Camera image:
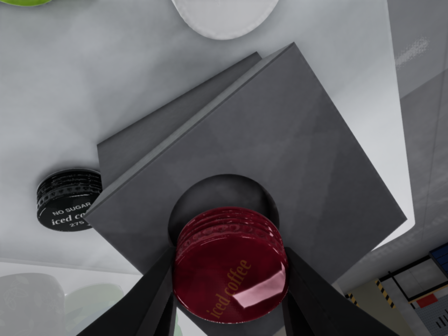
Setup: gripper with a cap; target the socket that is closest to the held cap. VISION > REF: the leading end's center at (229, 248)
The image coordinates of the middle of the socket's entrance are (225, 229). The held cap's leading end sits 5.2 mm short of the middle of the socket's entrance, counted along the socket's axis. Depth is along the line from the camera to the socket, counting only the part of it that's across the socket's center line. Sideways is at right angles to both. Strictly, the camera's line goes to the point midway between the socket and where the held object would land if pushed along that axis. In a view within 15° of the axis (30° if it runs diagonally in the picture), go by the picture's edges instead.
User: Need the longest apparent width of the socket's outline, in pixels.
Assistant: 114
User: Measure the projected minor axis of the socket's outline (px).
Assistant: 104
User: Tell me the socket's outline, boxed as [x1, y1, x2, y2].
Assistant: [167, 174, 279, 281]
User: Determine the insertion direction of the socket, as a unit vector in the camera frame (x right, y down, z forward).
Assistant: [-0.19, -0.18, 0.96]
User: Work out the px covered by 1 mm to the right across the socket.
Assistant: 2.6
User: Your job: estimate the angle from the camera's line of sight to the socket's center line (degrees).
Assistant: 25
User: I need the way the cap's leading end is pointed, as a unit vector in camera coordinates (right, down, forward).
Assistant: [-0.01, -0.42, 0.91]
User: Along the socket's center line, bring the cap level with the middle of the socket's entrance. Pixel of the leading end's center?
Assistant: (226, 242)
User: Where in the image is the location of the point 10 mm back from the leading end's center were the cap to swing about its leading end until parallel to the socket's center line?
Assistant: (235, 262)
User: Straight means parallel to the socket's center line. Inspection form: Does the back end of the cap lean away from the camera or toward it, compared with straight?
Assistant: The back end leans 8° away from the camera.
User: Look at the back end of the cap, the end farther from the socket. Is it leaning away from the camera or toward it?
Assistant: Away
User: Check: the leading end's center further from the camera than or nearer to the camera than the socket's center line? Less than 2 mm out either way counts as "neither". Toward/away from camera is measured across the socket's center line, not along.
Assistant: Further
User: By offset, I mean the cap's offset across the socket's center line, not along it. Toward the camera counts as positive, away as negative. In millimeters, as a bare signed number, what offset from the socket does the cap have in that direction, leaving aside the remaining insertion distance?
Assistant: -4.9
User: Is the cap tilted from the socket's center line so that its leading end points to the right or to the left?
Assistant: Right
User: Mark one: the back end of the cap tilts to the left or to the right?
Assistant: left
